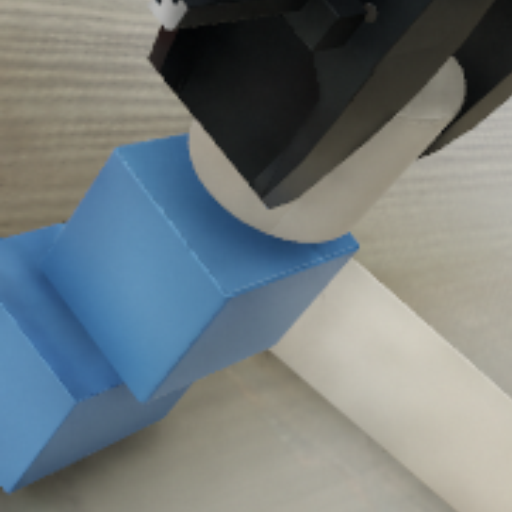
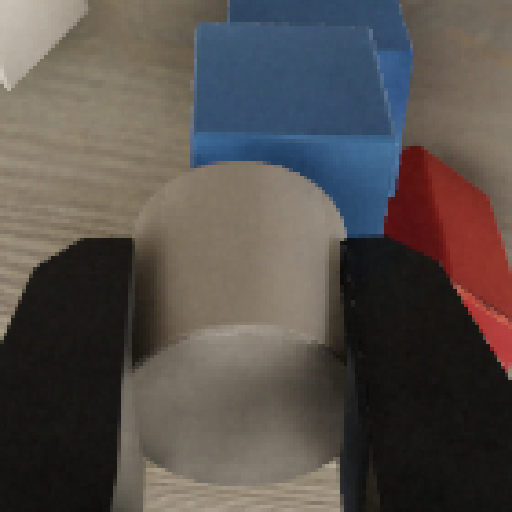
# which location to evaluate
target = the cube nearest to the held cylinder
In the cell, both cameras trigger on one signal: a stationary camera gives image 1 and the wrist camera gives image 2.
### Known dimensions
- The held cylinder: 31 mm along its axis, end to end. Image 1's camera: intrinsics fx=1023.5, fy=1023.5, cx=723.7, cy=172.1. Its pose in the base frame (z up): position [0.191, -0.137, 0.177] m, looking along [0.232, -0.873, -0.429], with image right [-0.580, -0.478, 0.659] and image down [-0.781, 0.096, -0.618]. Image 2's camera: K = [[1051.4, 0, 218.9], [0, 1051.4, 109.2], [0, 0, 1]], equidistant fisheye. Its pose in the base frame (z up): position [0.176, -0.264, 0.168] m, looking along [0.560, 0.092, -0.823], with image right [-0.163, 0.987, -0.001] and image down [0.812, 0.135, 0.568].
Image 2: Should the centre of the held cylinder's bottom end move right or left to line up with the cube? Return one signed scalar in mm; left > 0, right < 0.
-7

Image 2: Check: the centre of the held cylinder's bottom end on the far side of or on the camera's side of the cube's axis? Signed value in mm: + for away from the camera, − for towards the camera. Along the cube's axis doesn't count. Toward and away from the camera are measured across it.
1

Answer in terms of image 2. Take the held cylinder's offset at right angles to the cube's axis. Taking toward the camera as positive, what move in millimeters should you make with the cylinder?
1 mm
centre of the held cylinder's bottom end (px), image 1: (280, 170)
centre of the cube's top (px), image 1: (246, 199)
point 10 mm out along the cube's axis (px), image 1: (277, 158)
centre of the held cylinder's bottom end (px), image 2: (239, 243)
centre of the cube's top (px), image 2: (288, 220)
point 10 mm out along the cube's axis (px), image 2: (292, 270)
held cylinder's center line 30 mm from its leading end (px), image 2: (242, 412)
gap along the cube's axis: 3 mm
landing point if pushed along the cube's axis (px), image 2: (239, 231)
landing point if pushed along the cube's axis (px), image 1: (272, 180)
